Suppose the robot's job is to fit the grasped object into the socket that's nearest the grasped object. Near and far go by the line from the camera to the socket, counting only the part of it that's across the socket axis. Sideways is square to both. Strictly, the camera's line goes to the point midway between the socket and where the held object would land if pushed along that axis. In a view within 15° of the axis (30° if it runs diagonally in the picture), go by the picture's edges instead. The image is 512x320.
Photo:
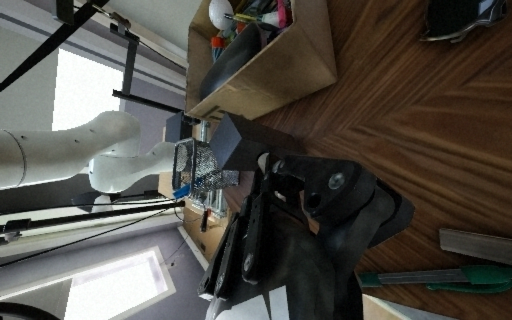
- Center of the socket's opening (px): (263, 156)
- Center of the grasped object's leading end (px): (264, 158)
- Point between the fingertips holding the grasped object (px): (271, 167)
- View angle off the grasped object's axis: 55°
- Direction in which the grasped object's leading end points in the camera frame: [-0.39, -0.70, 0.60]
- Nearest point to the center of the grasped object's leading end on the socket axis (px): (264, 158)
